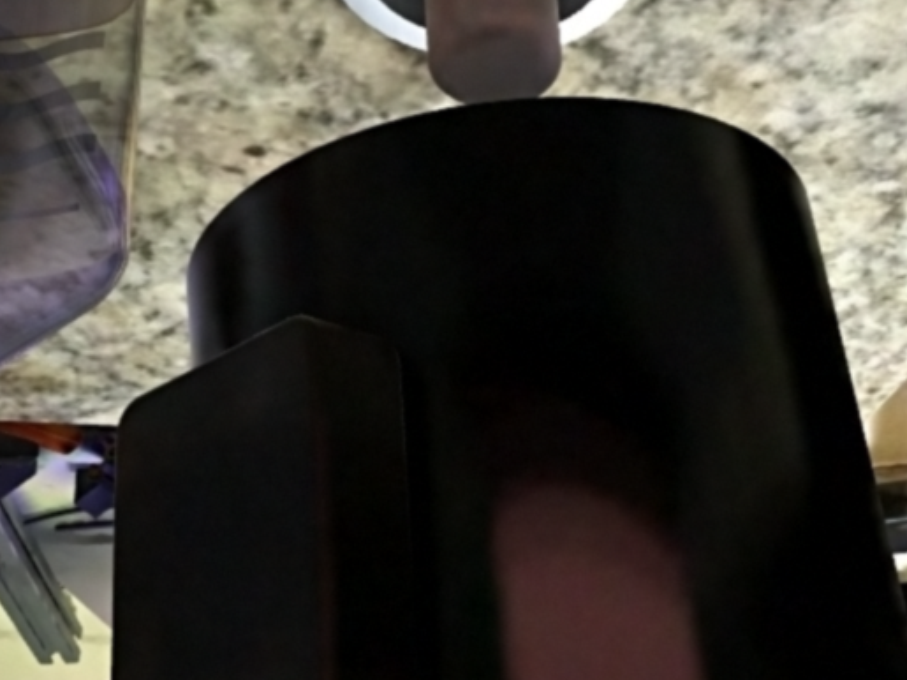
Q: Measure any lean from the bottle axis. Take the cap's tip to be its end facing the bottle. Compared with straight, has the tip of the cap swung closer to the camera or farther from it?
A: closer
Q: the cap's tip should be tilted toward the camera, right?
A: no
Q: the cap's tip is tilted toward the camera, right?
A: yes
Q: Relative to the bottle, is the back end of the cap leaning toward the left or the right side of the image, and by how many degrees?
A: Toward the right side, 4 degrees
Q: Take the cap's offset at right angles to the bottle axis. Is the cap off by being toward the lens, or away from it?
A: Away from the lens, 1.8 mm.
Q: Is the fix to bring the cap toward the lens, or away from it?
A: Toward the lens, 1.8 mm.
